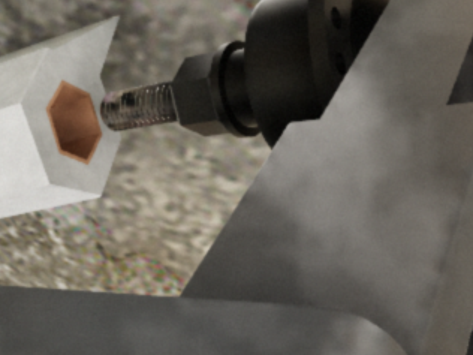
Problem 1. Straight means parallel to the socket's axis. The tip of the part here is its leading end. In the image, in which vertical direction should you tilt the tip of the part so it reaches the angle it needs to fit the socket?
Down
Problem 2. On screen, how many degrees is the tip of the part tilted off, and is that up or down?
4°, up
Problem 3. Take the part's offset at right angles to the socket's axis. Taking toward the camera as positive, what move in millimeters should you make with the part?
3 mm
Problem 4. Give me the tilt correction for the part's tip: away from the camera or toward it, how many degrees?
Toward the camera, 7°
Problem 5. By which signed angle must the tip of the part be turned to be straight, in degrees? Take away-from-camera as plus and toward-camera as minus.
-7°
